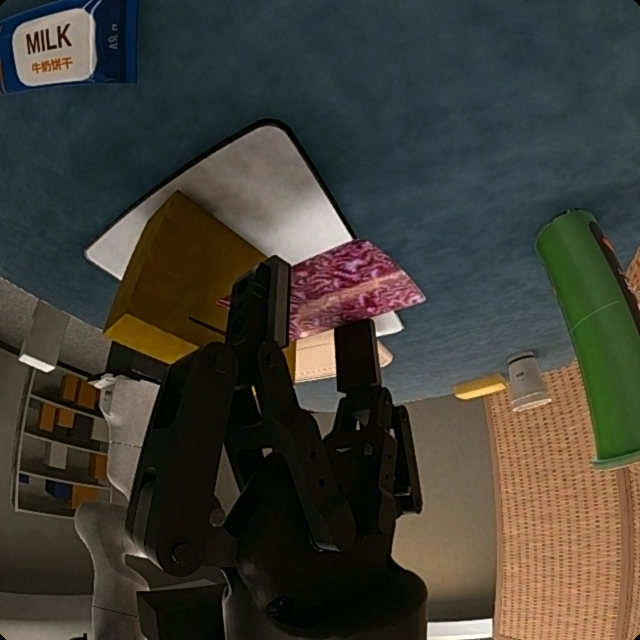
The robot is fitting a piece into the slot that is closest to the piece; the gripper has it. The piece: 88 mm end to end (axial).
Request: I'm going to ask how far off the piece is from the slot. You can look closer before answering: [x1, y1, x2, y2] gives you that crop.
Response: [140, 150, 520, 530]
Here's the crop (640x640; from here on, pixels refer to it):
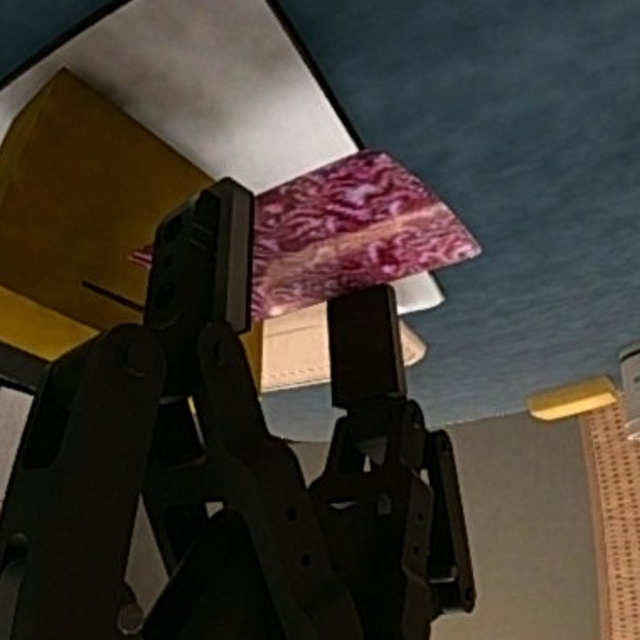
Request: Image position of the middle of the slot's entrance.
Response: (146, 311)
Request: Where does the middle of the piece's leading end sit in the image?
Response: (194, 291)
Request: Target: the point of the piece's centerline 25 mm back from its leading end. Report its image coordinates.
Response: (247, 271)
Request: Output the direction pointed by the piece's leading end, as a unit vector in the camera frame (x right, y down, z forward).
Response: [-0.77, 0.24, 0.59]
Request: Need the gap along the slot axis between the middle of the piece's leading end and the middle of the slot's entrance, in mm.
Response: 28.8
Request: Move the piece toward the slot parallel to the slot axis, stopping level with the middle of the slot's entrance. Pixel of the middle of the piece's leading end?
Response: (141, 313)
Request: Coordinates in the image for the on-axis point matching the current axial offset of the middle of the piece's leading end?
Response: (200, 289)
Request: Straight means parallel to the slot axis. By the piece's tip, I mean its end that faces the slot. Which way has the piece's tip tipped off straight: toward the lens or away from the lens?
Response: Away from the lens, by 6.2°.
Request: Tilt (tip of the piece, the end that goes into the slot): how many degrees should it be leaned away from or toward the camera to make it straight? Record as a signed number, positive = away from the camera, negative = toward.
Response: -6.2°
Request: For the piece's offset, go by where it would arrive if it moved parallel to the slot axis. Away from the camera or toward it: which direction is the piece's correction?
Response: Away from the camera.
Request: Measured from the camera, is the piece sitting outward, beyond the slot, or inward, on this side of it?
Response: Inward
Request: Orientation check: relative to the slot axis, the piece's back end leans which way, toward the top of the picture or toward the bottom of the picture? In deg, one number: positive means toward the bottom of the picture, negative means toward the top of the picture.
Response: 0.9
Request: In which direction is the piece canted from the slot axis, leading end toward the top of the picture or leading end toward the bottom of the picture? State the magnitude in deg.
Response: 0.9 degrees up
